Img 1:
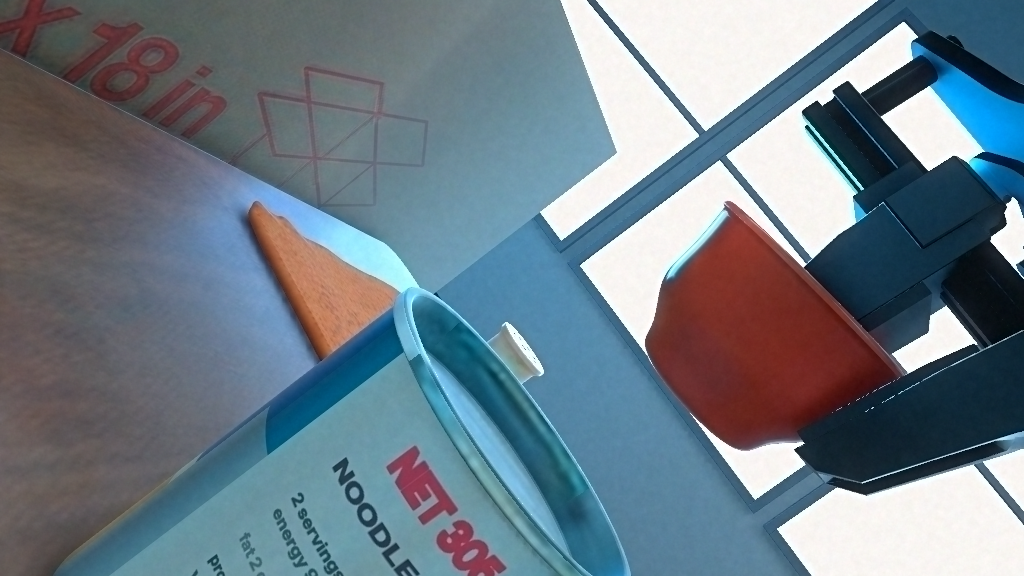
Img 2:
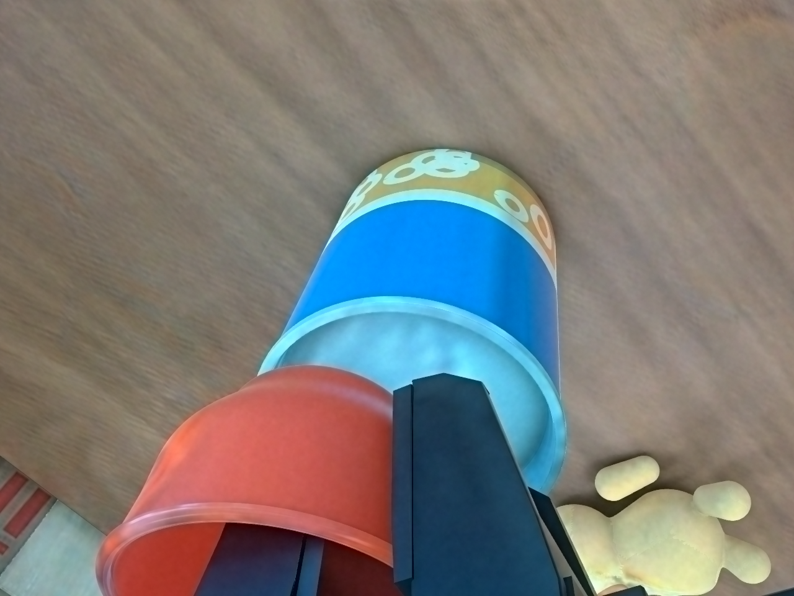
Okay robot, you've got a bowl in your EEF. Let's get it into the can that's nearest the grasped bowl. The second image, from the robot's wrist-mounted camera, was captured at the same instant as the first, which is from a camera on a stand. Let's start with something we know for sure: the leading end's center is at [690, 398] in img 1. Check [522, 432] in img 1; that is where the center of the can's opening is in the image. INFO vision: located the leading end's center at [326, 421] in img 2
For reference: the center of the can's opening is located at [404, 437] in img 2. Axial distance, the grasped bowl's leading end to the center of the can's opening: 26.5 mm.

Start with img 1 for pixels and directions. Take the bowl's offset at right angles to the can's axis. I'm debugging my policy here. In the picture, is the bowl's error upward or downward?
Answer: Downward
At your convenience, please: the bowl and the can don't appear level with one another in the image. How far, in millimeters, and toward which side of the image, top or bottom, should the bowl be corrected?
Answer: Toward the top, 12.9 mm
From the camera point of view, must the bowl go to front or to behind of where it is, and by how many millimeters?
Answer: To front, 24.1 mm
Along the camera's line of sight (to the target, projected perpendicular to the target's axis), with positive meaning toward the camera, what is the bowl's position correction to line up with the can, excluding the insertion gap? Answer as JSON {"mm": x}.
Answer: {"mm": 24.1}
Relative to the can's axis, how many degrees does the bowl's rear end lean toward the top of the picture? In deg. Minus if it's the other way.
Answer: +5.9
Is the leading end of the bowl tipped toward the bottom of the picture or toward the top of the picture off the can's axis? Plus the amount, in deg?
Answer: 5.9 degrees down
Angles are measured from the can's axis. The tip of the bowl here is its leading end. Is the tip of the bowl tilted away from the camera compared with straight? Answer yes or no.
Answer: yes
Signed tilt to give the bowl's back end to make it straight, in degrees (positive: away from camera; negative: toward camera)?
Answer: +7.9°
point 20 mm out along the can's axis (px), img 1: [614, 364]
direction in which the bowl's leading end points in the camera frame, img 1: [-0.70, 0.69, 0.21]
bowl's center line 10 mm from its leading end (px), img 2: [313, 474]
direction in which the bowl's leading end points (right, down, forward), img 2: [0.13, -0.66, 0.74]
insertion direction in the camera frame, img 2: [0.16, -0.53, 0.84]
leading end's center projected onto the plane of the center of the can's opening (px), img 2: [360, 326]
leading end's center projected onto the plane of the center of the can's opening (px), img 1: [581, 476]
